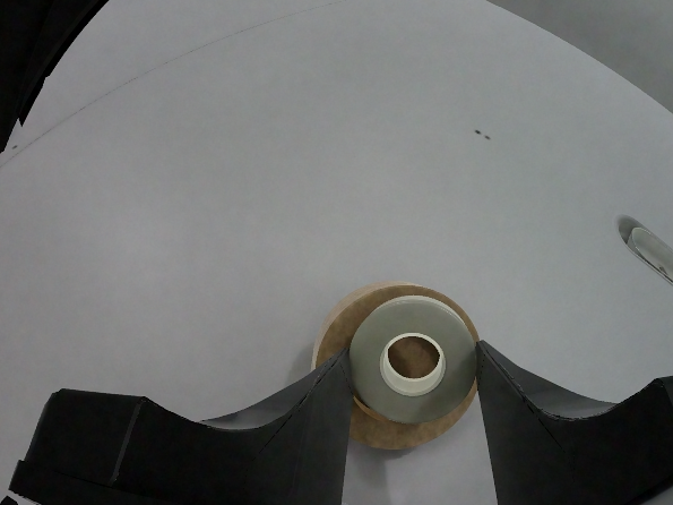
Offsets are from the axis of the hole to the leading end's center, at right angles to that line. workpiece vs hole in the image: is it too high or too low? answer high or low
high
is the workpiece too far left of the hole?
no
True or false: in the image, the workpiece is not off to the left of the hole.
True
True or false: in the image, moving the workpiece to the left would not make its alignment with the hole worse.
True
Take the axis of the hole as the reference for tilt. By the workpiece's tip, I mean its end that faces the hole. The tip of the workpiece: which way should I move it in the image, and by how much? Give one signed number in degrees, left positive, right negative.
18°
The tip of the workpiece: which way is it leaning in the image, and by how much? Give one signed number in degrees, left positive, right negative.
-18°
